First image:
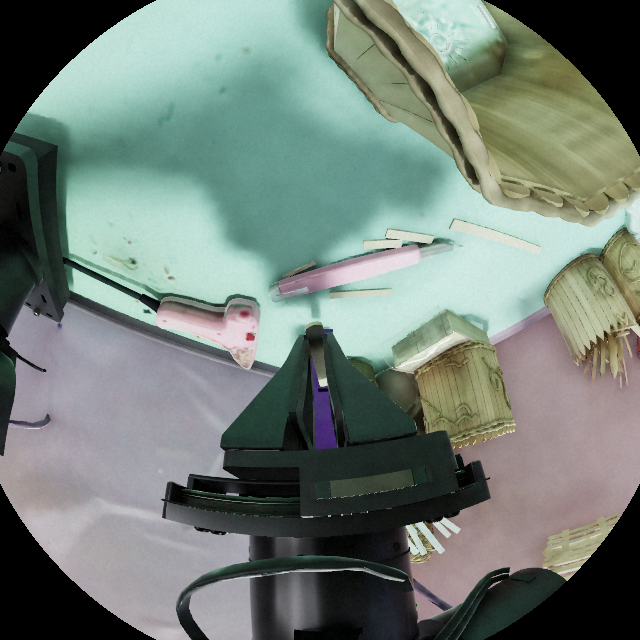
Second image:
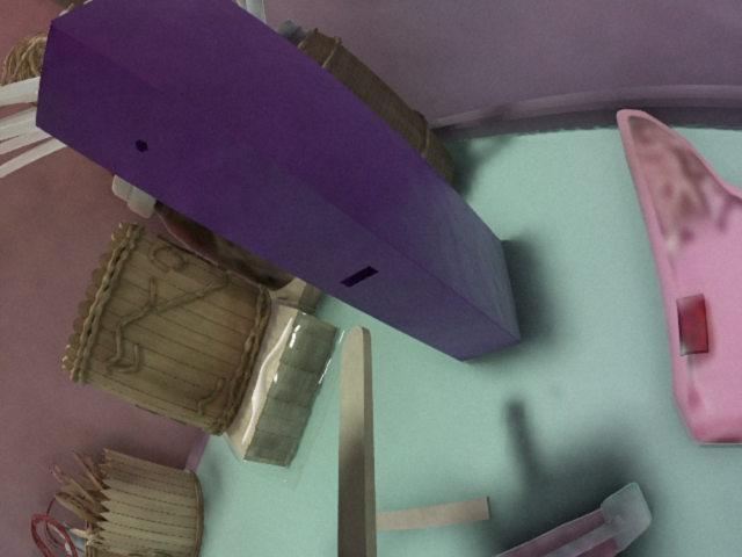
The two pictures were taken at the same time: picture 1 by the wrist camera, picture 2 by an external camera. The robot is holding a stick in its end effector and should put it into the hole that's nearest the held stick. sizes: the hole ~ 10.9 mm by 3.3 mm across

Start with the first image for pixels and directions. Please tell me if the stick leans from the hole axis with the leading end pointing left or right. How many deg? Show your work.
Leading end at (325, 384)
50 mm back along its center line: (321, 366)
If it were straight, that would be at (331, 362)
The difference has a component of 8.6 px left
At about 1.37 px/mm, that's 8.6 / 1.37 = 6.3 mm
Its back end leans asin(6.3 / 50) = 7° that way, so its leading end points right
=> Right, 7°

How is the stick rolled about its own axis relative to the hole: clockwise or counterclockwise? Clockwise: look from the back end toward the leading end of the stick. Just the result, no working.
Counterclockwise

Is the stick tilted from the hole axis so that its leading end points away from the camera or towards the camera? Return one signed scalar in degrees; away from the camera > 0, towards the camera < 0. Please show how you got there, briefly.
Leading end at (325, 384)
50 mm back along its center line: (321, 366)
If it were straight, that would be at (331, 362)
The difference has a component of 6.5 px towards the camera
At about 1.24 px/mm, that's 6.5 / 1.24 = 5.2 mm
Its back end leans asin(5.2 / 50) = 6° that way, so its leading end points away from the camera
=> 6

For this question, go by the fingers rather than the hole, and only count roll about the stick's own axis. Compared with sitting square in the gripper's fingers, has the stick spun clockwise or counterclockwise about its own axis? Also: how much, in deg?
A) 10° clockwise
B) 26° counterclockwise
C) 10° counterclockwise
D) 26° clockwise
C
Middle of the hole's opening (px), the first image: (323, 390)
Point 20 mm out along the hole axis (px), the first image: (326, 383)
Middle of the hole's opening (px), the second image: (358, 277)
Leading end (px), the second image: (355, 329)
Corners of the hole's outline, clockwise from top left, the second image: (339, 282), (369, 265), (378, 271), (348, 287)
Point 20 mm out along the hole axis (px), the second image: (353, 351)
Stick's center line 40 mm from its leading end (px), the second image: (355, 512)
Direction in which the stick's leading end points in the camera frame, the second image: [-0.02, -0.73, 0.68]
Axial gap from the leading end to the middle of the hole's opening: 14.4 mm
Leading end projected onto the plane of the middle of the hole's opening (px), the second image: (359, 277)
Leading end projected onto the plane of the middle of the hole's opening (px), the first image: (323, 389)
